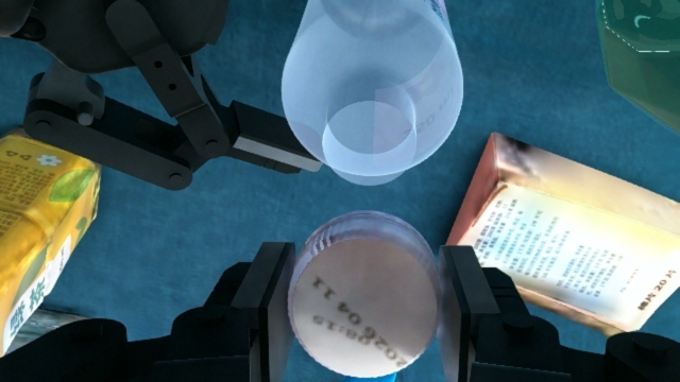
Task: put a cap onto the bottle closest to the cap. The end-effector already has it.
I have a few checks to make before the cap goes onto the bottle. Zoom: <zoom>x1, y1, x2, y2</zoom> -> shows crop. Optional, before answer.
<zoom>150, 32, 500, 382</zoom>
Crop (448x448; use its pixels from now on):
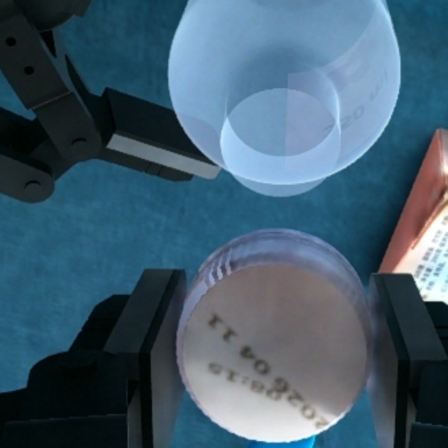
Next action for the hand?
Tilt the cap's tail end 20.5° away from the viewer, pivoting on its leading end. Move the cap 15.8 mm toward the viewer. Then guide it straight on.
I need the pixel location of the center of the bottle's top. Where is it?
(280,144)
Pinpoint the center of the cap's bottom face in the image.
(276,318)
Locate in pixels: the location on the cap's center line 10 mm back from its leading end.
(275,335)
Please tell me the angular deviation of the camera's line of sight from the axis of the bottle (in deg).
26.1°
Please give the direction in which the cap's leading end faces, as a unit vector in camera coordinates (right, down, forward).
[0.05, -0.16, 0.99]
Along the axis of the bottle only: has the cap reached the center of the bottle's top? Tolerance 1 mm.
No
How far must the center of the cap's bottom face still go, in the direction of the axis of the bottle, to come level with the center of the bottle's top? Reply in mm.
38.4 mm
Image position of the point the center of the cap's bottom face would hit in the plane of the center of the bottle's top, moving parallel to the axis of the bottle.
(278,209)
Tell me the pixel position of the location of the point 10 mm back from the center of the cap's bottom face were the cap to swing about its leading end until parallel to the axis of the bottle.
(275,354)
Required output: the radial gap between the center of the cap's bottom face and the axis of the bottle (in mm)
15.8 mm
